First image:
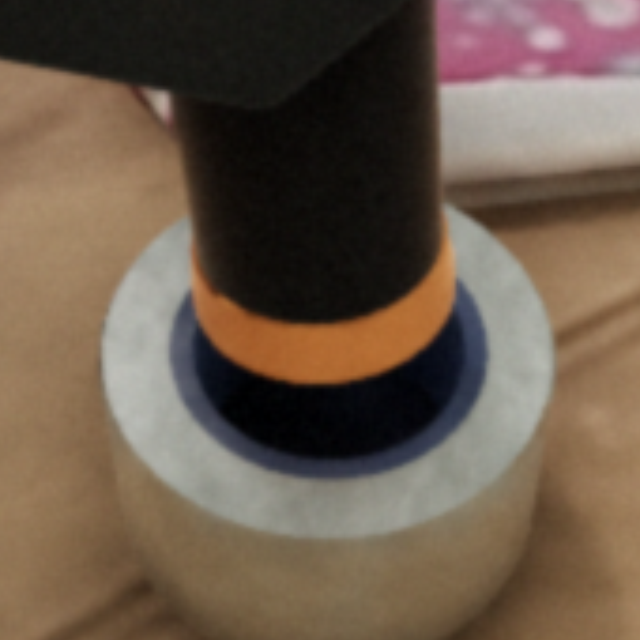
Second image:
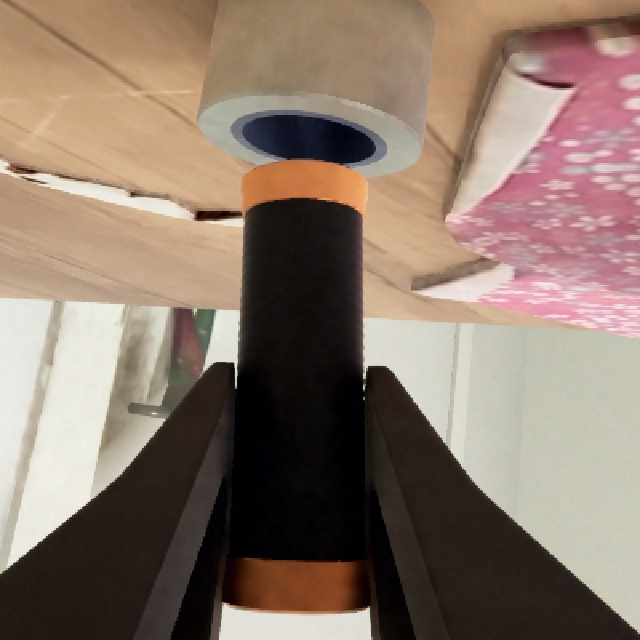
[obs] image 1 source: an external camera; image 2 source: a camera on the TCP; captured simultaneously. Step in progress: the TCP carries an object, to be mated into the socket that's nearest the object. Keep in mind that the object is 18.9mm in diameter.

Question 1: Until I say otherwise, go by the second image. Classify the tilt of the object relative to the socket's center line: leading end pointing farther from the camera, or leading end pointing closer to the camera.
farther
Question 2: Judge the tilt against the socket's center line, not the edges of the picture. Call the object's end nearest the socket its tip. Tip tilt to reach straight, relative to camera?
4° toward the camera.
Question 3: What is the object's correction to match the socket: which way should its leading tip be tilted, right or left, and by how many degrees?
Right, 7 degrees
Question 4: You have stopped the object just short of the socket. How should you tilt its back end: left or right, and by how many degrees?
Left, 7°
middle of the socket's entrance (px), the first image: [330, 345]
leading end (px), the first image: [325, 291]
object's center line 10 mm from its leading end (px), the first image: [315, 189]
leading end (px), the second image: [304, 181]
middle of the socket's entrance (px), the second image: [308, 141]
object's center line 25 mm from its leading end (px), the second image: [300, 349]
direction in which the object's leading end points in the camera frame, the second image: [0.02, -0.94, 0.35]
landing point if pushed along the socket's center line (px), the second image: [309, 141]
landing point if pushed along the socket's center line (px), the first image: [325, 344]
